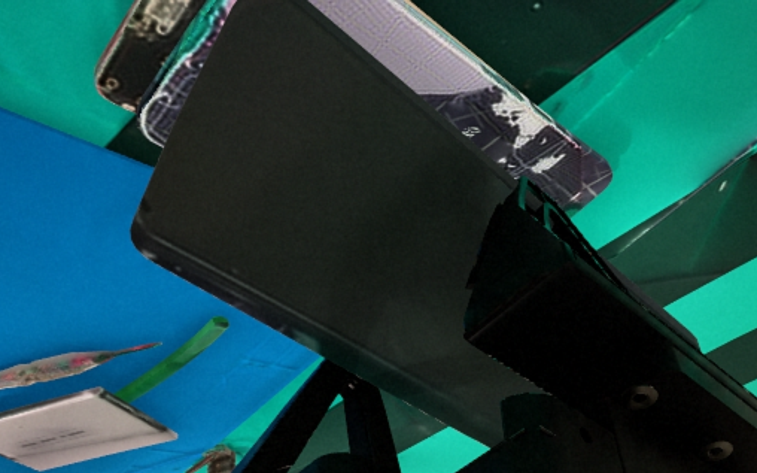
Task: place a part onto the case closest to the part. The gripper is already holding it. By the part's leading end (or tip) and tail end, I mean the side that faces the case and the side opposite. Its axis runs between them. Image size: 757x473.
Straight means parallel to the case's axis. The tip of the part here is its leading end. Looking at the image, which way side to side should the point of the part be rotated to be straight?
Left
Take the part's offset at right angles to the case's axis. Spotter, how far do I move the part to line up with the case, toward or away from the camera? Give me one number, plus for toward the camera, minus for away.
-9.1 mm
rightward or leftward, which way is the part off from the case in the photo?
leftward
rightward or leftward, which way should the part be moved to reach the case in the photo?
rightward
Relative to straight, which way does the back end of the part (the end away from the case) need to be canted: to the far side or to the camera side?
Far side
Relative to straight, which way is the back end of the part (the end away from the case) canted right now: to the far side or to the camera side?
Camera side
